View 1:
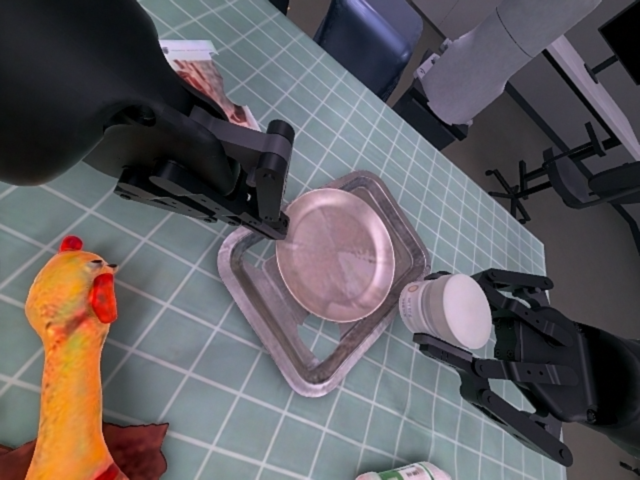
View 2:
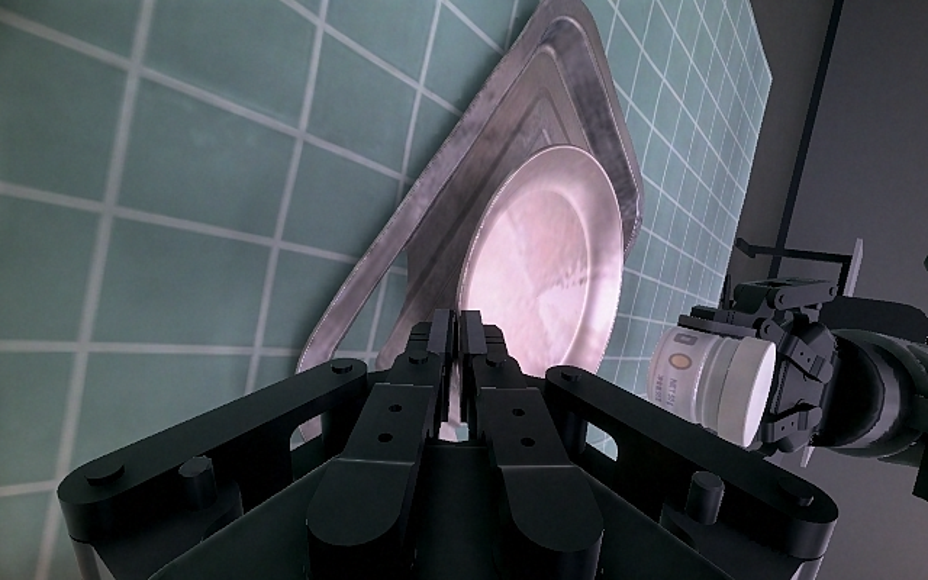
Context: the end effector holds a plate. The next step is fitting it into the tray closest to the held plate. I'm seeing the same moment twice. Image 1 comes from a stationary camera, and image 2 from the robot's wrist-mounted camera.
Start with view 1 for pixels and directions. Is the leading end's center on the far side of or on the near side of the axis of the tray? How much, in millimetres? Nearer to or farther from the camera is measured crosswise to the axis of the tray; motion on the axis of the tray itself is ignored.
Near side, 23.6 mm

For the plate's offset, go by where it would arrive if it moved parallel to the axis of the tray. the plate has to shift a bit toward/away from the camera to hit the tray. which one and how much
away, 23.6 mm

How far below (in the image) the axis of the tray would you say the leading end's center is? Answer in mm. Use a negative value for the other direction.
-11.1
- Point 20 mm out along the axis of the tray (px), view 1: (357, 255)
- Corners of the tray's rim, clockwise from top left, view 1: (219, 249), (369, 172), (429, 264), (314, 395)
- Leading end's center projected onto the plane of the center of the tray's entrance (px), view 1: (328, 256)
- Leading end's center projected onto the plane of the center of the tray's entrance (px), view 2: (501, 289)
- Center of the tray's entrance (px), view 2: (531, 274)
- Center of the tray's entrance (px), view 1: (348, 258)
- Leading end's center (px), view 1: (337, 252)
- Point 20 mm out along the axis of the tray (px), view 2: (563, 281)
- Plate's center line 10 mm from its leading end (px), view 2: (553, 301)
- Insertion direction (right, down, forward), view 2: [-0.73, -0.19, 0.66]
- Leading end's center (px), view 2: (535, 297)
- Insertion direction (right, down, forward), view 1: [-0.40, 0.27, 0.88]
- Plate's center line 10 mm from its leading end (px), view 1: (342, 250)
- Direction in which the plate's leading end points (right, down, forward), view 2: [-0.74, -0.18, 0.65]
